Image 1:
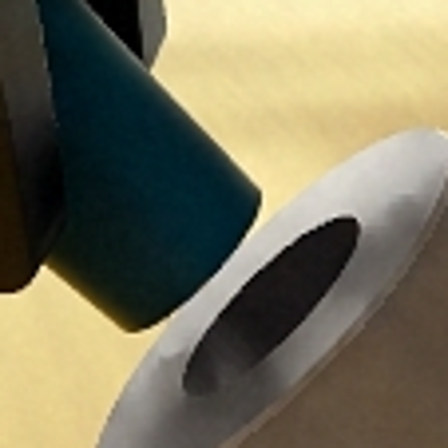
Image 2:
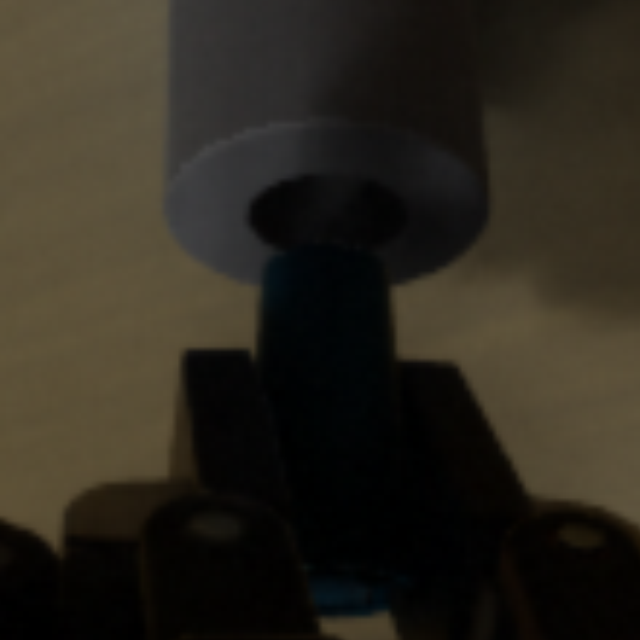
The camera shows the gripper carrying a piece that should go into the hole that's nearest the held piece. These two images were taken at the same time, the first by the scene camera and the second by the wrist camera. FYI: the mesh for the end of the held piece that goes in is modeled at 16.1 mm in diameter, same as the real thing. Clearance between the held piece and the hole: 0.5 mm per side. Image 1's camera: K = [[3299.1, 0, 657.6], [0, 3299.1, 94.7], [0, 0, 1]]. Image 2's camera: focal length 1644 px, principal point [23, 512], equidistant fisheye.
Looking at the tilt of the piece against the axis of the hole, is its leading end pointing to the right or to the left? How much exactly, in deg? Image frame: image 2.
0°

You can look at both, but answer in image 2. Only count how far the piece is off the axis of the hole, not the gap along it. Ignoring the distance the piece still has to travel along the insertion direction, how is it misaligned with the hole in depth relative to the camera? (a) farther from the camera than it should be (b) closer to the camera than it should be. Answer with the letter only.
a

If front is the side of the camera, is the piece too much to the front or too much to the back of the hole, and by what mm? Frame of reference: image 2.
Too much to the back, 2.0 mm.

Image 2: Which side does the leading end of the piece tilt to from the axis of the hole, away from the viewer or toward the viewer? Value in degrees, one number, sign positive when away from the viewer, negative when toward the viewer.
-1
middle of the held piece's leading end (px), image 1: [195, 262]
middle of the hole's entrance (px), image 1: [270, 304]
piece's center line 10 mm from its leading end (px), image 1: [93, 167]
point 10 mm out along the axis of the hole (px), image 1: [171, 209]
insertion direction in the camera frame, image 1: [0.65, 0.69, 0.32]
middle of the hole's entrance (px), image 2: [327, 217]
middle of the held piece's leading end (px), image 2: [325, 272]
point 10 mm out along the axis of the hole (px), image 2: [329, 299]
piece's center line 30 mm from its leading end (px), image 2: [325, 541]
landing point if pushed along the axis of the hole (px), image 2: [324, 226]
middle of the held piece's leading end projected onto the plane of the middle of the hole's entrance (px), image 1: [251, 316]

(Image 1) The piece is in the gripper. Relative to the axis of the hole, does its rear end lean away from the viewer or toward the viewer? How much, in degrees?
away, 1°
